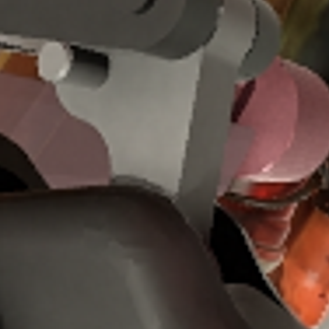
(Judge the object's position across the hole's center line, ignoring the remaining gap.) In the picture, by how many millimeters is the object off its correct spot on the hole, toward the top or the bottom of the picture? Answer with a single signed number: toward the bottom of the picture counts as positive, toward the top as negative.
+23.2 mm

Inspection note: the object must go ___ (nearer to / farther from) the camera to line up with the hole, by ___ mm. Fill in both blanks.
Farther from, 6.0 mm

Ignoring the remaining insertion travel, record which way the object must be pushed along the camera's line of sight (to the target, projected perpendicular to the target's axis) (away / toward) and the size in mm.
Away, 6.0 mm

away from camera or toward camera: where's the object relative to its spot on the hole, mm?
toward camera, 6.0 mm
